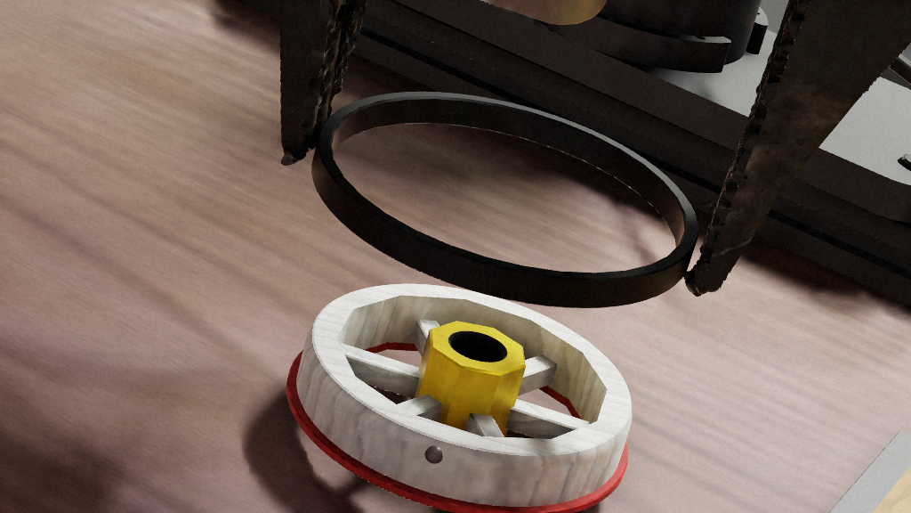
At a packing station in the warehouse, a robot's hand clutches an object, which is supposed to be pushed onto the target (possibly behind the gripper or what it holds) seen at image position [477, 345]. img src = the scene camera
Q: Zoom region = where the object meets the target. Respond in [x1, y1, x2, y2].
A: [220, 0, 730, 510]
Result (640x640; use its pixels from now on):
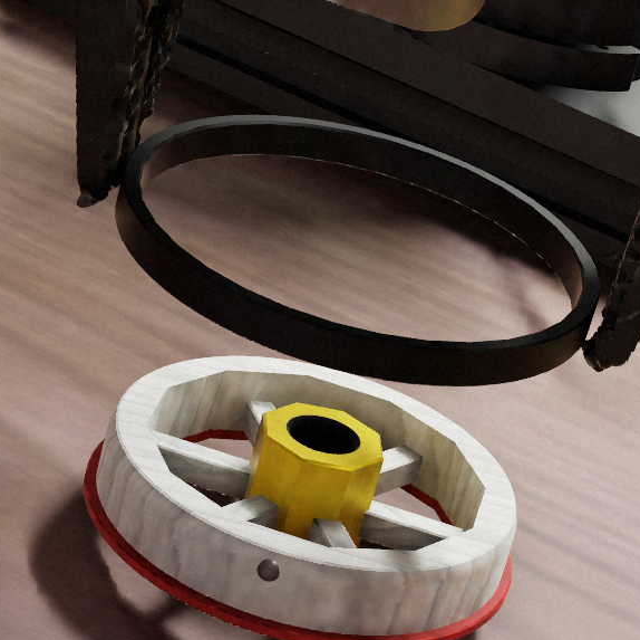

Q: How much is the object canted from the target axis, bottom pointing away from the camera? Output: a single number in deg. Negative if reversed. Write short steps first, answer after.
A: Bottom at (353, 260)
10 mm back along its center line: (370, 200)
If it were straight, that would be at (370, 199)
The difference has a component of 0.7 px nearer to the camera
At about 2.6 px/mm, that's 0.7 / 2.6 = 0.3 mm
Its rear end leans asin(0.3 / 10) = 2° that way, so its bottom points further from the camera
Final answer: 2

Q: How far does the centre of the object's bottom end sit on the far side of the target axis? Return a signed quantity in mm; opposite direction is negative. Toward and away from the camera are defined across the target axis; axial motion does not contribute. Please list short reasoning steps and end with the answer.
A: Bottom at (353, 260), target at (323, 433)
Gap along the axis ≈ 34.3 mm
Pushed straight on, it lands at (298, 459)
Its miss has a component of 31.2 px nearer to the camera
Scale that way ≈ 2.99 px/mm
Offset = 31.2 / 2.99 = 10.4 mm
Final answer: -10.4
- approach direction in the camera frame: [-0.24, 0.88, 0.42]
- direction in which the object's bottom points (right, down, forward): [-0.24, 0.86, 0.45]
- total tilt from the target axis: 1°
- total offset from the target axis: 10.8 mm
